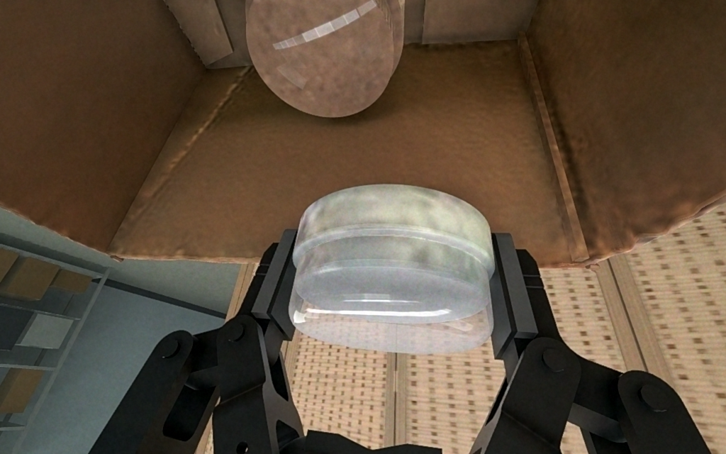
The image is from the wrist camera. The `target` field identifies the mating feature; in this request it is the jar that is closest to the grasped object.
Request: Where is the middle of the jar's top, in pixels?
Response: (321,59)
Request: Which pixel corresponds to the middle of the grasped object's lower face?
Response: (391,240)
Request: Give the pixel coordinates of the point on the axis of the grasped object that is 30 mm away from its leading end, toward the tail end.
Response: (387,319)
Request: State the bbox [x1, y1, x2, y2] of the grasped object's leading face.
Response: [300, 183, 490, 273]
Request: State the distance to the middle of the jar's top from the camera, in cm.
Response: 14.5 cm
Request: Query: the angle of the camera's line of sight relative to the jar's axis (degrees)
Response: 34°
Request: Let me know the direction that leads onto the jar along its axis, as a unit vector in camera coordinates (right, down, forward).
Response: [0.08, -0.87, 0.48]
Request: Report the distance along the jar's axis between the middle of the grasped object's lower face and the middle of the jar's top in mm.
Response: 69.0 mm
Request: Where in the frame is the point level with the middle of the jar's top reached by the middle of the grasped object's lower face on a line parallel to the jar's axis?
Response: (395,116)
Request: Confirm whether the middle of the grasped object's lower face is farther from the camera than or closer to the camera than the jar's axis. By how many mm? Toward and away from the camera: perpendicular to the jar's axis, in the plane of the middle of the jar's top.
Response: farther, 24.1 mm
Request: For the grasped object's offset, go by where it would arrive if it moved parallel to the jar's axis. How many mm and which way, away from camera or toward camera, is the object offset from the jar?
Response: 24.1 mm away from the camera.
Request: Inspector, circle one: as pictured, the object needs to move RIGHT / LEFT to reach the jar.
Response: Left
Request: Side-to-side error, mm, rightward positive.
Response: 36.9 mm
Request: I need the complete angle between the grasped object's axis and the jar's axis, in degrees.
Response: 1°
